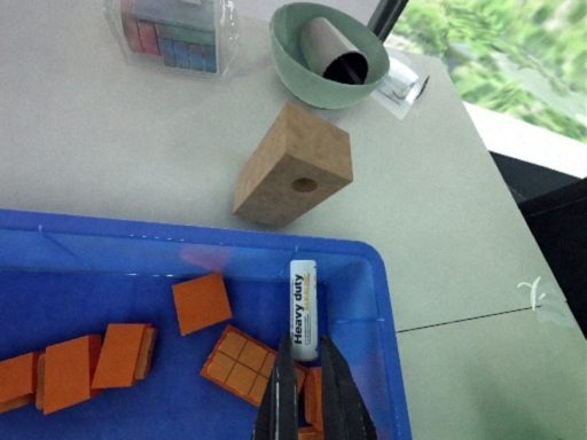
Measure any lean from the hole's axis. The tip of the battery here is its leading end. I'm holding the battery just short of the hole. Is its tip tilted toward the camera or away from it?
Toward the camera.
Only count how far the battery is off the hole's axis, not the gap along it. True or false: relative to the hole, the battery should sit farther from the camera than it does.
False
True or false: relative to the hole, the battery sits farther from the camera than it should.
True
